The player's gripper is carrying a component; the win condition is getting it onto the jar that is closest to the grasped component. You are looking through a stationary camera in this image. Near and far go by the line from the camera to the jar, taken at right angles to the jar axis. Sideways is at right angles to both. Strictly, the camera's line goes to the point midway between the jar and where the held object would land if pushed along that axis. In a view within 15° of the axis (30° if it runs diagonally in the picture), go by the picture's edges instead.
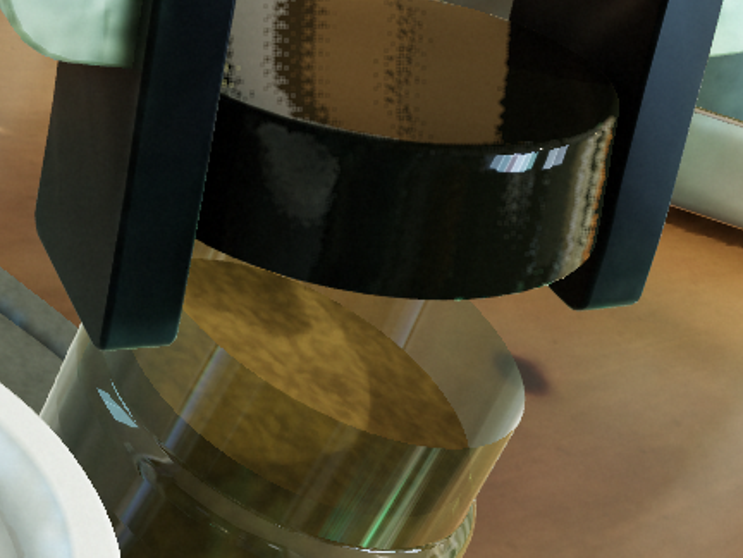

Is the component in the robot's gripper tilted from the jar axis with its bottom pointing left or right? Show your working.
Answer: Bottom at (360, 187)
10 mm back along its center line: (374, 89)
If it were straight, that would be at (404, 99)
The difference has a component of 31.5 px left
At about 10.86 px/mm, that's 31.5 / 10.86 = 2.9 mm
Its rear end leans asin(2.9 / 10) = 17° that way, so its bottom points right
So: Right

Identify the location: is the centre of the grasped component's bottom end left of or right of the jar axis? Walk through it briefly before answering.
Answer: Bottom at (360, 187), jar at (297, 375)
Gap along the axis ≈ 20.6 mm
Pushed straight on, it lands at (272, 360)
Its miss has a component of 29.2 px left
Scale that way ≈ 10.36 px/mm
Offset = 29.2 / 10.36 = 2.8 mm
So: Left

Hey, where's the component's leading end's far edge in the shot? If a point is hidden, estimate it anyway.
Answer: (397, 112)
